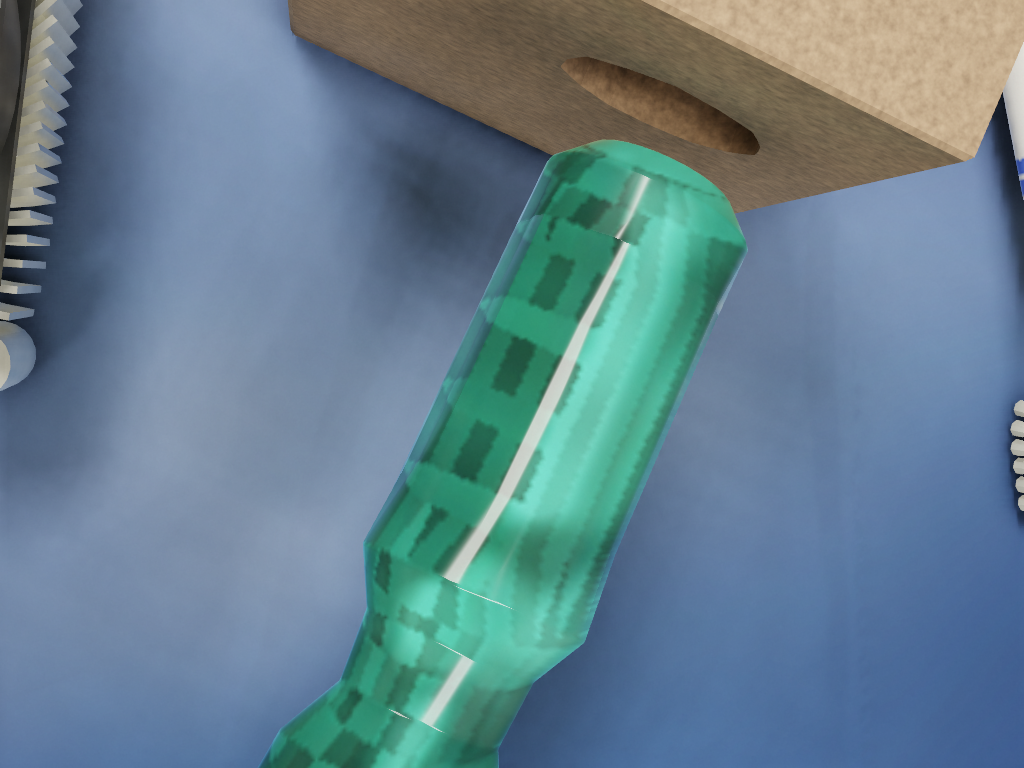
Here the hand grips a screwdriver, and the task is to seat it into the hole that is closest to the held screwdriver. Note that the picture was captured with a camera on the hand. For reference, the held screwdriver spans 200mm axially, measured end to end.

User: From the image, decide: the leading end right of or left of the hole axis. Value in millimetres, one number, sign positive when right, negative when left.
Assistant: +2.9
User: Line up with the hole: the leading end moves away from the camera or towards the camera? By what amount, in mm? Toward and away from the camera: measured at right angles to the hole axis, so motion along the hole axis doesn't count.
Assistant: Away, 8.1 mm
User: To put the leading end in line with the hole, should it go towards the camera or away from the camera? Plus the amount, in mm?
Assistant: Away, 8.1 mm
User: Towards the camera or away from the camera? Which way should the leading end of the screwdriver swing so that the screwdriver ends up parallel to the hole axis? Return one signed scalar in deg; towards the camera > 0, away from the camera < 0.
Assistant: +8.3
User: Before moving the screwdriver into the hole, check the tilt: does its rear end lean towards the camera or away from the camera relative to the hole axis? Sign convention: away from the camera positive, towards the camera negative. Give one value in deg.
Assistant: -8.3
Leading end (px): [661, 176]
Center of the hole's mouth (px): [663, 107]
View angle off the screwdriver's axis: 69.7°
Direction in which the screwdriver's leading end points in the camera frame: [0.40, -0.90, 0.15]
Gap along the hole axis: 9.4 mm
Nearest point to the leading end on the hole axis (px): [632, 180]
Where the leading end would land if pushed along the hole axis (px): [693, 99]
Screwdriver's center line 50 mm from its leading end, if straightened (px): [486, 585]
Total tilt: 8.3°
